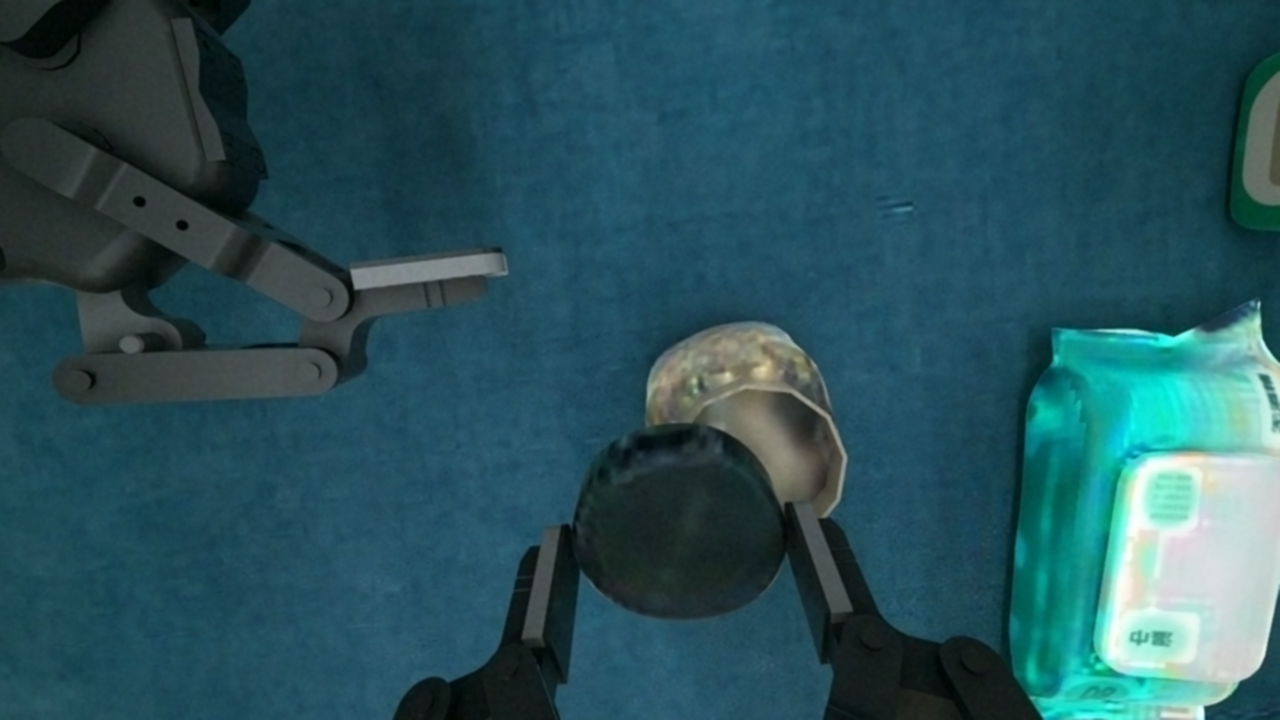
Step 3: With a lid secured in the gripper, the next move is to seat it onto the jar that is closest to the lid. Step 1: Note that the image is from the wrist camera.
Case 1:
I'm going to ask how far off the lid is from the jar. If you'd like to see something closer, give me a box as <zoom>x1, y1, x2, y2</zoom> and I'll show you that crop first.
<zoom>410, 180, 950, 720</zoom>
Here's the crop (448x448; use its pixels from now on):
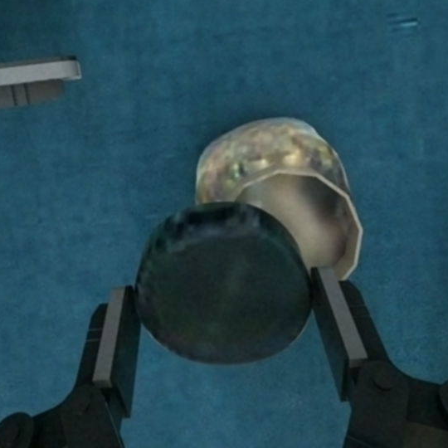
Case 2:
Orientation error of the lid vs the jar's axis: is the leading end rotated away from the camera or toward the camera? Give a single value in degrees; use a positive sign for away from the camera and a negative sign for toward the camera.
-16
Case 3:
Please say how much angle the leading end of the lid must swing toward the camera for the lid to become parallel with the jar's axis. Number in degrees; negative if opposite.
-16
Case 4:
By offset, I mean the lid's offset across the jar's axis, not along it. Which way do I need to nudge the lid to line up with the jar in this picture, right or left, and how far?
Right, 29.2 mm
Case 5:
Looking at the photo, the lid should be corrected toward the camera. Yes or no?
Yes
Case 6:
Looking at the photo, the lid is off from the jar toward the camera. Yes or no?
No
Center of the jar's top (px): [288, 240]
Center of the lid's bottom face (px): [222, 275]
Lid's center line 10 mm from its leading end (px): [224, 294]
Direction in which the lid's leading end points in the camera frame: [0.01, -0.42, 0.91]
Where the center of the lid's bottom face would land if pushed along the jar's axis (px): [221, 258]
